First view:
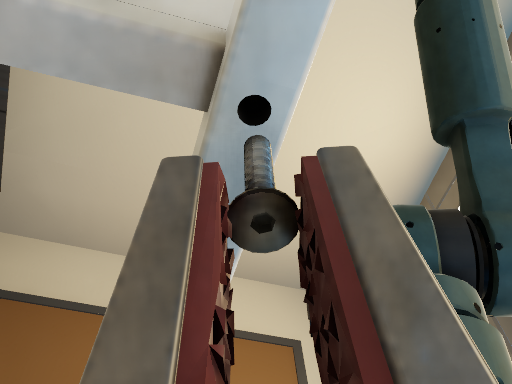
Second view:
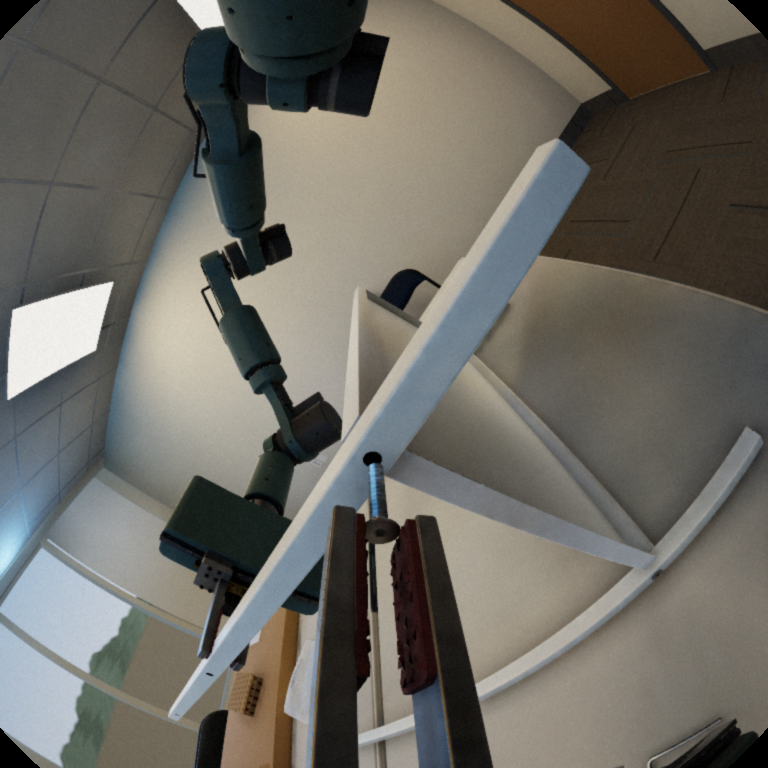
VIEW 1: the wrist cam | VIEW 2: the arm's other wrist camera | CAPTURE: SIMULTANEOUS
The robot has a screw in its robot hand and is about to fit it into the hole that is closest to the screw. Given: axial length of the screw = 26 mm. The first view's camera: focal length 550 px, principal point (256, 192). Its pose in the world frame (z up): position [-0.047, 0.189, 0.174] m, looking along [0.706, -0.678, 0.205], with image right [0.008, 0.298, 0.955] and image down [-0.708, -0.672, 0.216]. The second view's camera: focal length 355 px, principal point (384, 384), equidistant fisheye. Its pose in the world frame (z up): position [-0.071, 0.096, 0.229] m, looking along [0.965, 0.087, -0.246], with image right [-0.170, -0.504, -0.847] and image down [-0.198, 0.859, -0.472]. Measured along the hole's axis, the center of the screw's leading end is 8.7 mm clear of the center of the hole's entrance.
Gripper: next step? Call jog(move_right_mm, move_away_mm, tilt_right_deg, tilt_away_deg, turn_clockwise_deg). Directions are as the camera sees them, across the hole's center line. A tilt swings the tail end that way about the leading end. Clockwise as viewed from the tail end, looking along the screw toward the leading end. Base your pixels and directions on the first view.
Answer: jog(0.1, -2.7, 1, 6, 0)

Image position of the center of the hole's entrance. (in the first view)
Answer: (254, 110)

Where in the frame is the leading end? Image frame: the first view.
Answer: (257, 146)

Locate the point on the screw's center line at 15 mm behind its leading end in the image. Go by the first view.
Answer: (260, 185)

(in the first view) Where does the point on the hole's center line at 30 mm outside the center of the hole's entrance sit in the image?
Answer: (264, 204)

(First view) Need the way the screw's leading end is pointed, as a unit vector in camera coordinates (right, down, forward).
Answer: [-0.03, -0.48, 0.88]

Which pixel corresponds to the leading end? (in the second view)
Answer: (375, 467)

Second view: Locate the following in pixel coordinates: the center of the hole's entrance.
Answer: (372, 459)

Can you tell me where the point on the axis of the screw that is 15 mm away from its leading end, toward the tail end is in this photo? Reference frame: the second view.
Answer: (377, 502)

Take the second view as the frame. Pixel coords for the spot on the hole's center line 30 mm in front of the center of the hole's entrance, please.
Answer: (377, 521)

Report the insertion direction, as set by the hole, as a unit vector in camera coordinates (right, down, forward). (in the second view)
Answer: [-0.07, -0.36, 0.93]

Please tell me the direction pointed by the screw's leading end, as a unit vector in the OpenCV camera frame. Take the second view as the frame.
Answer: [-0.06, -0.46, 0.89]

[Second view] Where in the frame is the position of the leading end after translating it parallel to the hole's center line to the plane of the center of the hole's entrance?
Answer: (374, 452)

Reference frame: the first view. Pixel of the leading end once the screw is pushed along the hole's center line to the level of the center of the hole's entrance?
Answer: (255, 123)

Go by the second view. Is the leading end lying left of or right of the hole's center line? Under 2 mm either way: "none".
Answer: none

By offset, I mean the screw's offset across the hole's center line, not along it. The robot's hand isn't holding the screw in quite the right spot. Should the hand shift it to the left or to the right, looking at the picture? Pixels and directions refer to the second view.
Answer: It should shift it to the left.
